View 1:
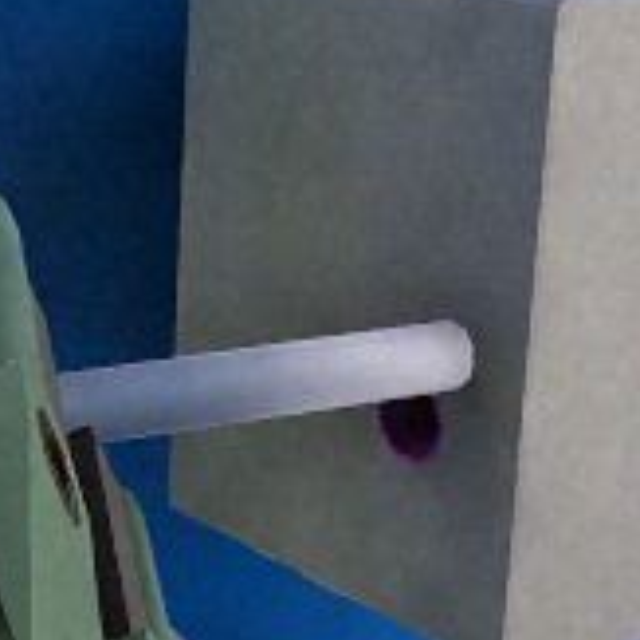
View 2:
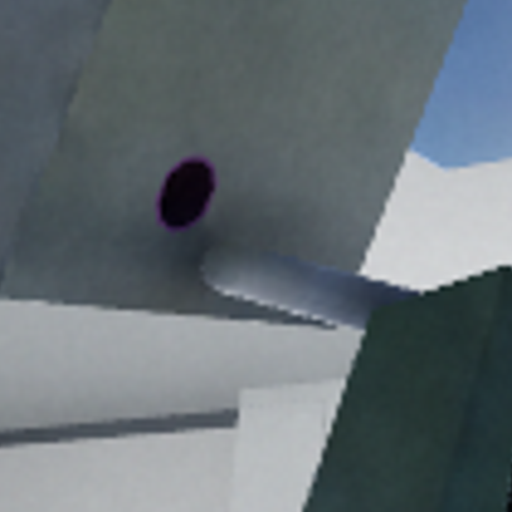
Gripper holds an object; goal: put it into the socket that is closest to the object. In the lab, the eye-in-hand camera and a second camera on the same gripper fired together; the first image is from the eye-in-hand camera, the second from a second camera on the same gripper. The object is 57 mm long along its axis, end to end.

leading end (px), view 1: [461, 353]
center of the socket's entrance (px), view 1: [409, 417]
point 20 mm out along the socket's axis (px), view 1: [231, 448]
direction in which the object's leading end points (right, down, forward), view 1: [0.92, -0.12, 0.36]
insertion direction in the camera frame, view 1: [0.83, -0.13, 0.55]
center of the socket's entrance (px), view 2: [186, 193]
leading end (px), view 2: [216, 264]
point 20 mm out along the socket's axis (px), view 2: [319, 258]
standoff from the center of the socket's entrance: 0.1 cm
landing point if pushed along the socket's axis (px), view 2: [210, 260]
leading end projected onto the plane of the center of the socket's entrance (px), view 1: [470, 352]
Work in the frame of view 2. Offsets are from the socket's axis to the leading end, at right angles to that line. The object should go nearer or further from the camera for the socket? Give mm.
Nearer, 9 mm.
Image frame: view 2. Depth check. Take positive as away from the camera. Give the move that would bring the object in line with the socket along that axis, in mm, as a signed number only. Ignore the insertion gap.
-9
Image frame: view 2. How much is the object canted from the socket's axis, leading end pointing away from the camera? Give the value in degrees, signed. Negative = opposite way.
+5
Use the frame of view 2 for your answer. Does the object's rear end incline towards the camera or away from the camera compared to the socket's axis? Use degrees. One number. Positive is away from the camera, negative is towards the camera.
-5
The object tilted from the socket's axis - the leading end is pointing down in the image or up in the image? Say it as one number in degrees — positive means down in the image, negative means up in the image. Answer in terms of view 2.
+11
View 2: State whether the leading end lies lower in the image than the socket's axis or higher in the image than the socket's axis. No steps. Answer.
lower
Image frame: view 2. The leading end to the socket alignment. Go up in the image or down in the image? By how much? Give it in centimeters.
0.6 cm up
